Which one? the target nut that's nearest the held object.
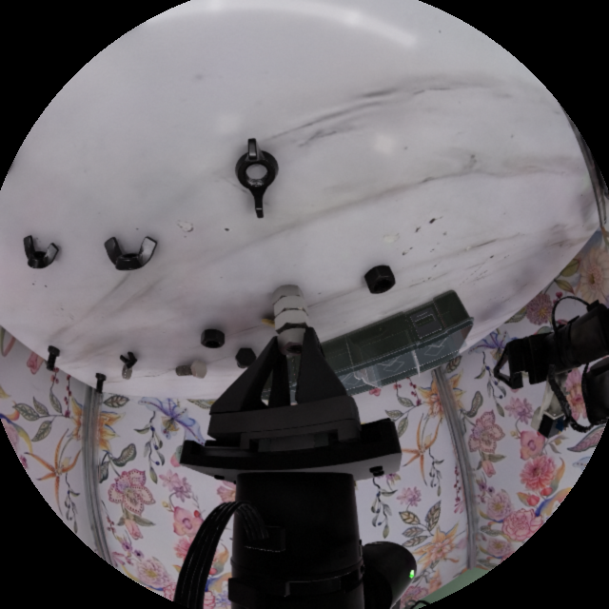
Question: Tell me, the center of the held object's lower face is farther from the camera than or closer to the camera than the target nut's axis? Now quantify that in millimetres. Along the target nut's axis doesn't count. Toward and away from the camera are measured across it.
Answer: farther, 2.9 mm
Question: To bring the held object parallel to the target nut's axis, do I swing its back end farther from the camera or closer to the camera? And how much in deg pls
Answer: farther, 1.1 degrees
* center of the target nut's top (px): (293, 331)
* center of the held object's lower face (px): (294, 335)
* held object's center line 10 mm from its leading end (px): (295, 347)
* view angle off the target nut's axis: 63.6 degrees
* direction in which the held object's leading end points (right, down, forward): [-0.14, -0.82, 0.56]
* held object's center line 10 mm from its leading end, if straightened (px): (295, 347)
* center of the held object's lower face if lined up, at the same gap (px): (294, 333)
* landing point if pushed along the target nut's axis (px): (293, 333)
